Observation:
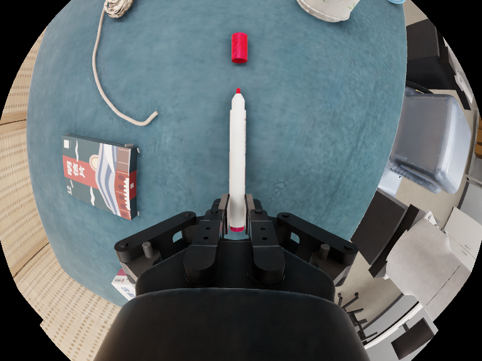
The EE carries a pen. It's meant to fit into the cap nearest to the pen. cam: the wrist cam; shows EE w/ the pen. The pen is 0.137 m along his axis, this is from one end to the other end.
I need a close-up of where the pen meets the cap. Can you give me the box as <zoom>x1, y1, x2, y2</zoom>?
<zoom>180, 40, 280, 140</zoom>
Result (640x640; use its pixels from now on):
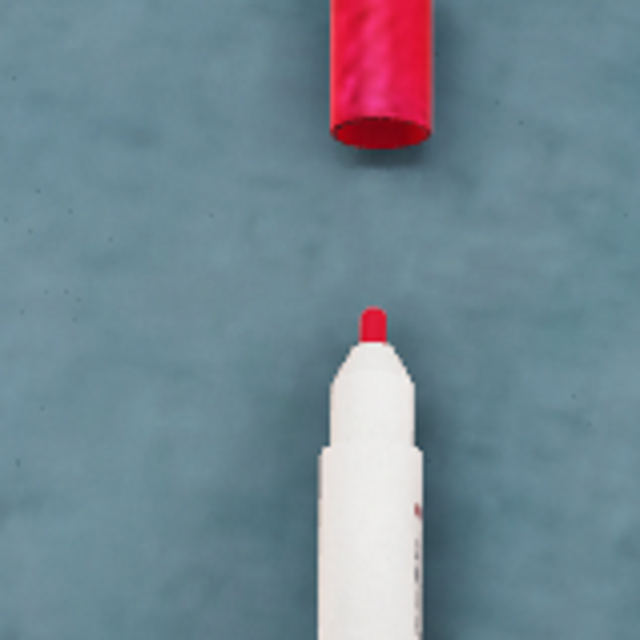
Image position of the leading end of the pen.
(373, 309)
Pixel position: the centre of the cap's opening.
(380, 134)
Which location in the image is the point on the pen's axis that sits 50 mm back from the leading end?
(369, 626)
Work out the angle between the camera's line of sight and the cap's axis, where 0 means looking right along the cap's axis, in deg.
70°
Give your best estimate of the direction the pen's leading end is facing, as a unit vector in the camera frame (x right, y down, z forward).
[0.01, -1.00, -0.07]
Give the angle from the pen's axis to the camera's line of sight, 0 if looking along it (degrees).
63°
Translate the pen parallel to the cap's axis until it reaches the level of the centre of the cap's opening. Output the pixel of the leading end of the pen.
(374, 129)
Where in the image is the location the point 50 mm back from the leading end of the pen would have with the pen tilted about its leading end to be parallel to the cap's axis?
(373, 630)
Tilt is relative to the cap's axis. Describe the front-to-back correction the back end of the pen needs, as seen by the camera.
Leaning away from the camera
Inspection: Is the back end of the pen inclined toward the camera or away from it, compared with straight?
The back end is inclined 16° toward the camera.
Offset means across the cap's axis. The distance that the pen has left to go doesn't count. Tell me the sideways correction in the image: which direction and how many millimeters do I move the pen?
Right, 1.0 mm
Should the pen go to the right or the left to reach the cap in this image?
The right
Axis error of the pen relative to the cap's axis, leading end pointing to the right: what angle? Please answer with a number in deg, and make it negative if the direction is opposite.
+1
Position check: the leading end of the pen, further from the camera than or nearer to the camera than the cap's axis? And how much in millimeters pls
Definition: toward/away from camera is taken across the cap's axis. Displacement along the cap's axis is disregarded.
nearer, 2.1 mm
